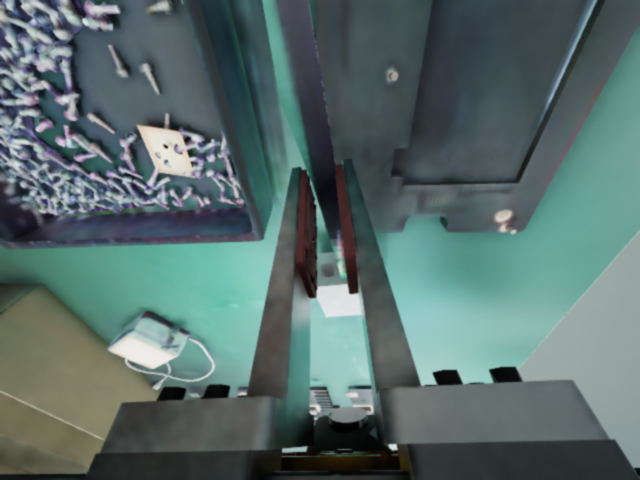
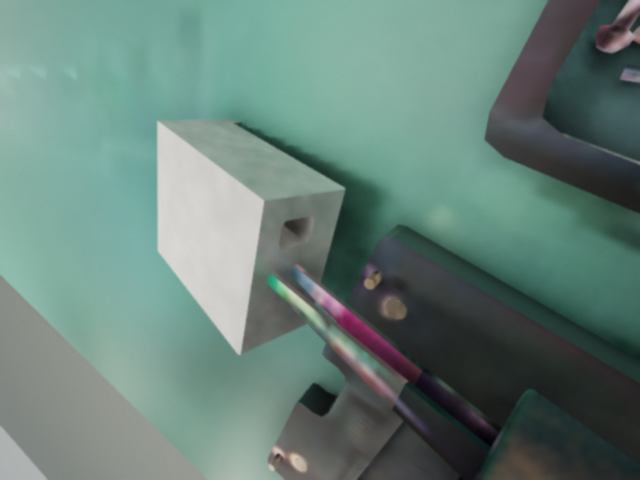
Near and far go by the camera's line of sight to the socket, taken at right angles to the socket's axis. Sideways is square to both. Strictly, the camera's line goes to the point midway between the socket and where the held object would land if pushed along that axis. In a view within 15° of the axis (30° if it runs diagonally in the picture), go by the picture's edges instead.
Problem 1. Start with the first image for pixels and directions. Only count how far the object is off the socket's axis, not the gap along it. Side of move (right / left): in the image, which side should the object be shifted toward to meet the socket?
Left
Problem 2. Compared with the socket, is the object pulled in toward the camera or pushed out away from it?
Pulled in
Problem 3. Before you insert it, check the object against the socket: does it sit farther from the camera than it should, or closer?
Closer
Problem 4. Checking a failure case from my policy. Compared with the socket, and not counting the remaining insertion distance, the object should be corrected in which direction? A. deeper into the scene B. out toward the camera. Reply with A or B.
A
